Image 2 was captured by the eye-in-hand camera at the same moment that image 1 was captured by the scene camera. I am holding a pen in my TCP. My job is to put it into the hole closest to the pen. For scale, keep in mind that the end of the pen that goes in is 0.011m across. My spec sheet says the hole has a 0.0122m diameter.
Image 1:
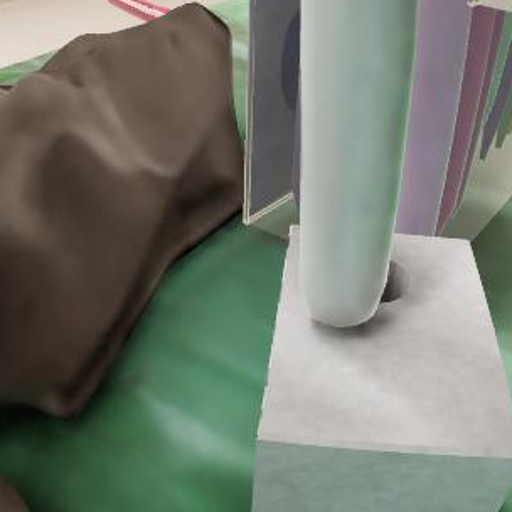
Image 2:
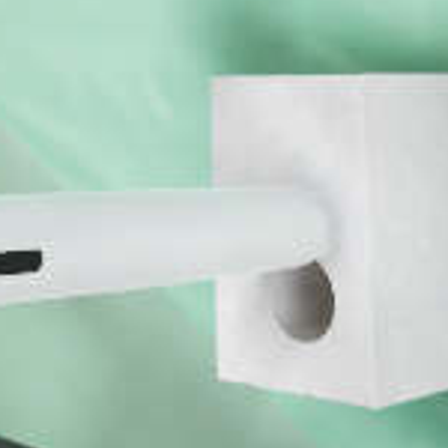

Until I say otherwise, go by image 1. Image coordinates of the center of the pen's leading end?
[339, 311]
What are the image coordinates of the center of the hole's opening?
[368, 277]
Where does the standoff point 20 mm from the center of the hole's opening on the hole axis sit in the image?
[387, 148]
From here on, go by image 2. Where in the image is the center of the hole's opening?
[301, 297]
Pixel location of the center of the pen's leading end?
[314, 224]
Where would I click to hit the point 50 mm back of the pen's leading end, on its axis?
[60, 244]
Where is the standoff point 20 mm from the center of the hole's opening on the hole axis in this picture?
[206, 314]
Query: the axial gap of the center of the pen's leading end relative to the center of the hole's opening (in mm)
1 mm
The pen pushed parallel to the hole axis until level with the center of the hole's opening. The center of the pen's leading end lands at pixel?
[321, 224]
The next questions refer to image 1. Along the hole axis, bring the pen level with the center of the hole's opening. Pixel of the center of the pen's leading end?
[338, 320]
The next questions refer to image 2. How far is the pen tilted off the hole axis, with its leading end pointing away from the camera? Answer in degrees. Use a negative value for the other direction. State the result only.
+2
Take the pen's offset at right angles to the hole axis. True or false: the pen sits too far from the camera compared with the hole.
False
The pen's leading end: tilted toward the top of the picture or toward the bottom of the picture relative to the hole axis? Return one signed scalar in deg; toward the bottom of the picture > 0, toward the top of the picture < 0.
+1
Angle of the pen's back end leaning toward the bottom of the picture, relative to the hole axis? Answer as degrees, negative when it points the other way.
-1
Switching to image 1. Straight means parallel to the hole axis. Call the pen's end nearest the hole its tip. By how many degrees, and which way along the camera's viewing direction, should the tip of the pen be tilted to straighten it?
2° toward the camera
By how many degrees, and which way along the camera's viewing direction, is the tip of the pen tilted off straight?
2° away from the camera
